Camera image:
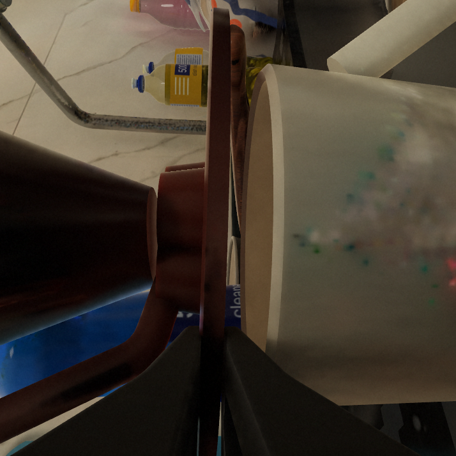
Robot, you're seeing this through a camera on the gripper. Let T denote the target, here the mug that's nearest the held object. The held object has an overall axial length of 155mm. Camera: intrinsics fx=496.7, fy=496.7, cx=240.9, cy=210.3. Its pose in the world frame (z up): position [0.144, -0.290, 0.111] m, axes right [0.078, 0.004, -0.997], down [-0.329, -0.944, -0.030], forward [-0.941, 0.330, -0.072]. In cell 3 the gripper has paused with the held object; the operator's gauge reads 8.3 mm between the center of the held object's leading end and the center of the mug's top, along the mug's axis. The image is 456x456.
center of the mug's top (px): (252, 233)
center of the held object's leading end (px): (218, 234)
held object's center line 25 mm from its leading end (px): (138, 231)
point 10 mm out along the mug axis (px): (214, 232)
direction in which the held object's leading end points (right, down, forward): [1.00, 0.03, 0.07]
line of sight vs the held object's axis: 88°
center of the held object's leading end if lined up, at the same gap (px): (221, 232)
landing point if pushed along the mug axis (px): (244, 234)
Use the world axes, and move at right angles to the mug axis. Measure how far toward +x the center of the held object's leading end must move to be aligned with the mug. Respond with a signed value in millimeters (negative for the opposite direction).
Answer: 26.7
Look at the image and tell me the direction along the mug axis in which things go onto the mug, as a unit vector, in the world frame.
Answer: [0.00, 0.00, -1.00]
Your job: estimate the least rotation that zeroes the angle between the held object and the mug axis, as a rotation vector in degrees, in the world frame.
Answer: [0, 0, 0]
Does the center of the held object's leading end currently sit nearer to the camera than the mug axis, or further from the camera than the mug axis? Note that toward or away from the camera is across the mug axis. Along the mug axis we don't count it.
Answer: further
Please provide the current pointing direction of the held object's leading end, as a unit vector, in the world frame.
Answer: [0.00, 0.00, -1.00]
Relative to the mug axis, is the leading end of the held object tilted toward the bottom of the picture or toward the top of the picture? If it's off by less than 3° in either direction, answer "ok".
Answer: ok
